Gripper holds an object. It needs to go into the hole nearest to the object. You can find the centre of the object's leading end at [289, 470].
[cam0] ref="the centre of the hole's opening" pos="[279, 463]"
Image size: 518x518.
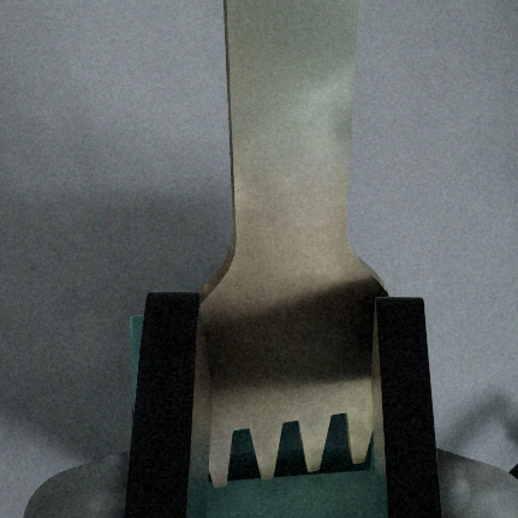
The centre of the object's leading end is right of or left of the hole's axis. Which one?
right
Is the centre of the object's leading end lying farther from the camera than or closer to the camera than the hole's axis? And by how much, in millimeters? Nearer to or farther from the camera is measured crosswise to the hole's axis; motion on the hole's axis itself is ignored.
closer, 1.6 mm
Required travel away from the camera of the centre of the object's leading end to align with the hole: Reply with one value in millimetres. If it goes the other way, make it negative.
1.6
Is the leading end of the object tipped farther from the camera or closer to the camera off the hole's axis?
farther
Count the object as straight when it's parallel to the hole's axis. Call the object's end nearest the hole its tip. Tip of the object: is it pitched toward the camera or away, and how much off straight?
Away, 2°
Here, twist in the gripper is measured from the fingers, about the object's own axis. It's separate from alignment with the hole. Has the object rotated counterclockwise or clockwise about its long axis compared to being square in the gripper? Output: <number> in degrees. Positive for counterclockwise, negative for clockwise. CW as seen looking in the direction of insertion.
12
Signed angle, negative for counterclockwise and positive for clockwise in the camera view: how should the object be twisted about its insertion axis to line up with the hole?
7°
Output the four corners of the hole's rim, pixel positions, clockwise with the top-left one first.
[179, 457], [372, 444], [376, 469], [180, 484]
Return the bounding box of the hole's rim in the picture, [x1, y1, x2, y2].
[179, 444, 376, 484]
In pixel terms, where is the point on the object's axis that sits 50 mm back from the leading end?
[289, 240]
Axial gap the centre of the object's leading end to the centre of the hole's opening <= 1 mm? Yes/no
yes
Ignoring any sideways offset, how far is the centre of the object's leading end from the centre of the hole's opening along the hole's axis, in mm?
0.3 mm
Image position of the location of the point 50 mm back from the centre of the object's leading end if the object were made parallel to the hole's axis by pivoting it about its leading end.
[290, 231]
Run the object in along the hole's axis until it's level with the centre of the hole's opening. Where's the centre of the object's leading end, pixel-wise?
[289, 471]
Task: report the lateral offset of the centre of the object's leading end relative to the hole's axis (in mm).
2.3 mm
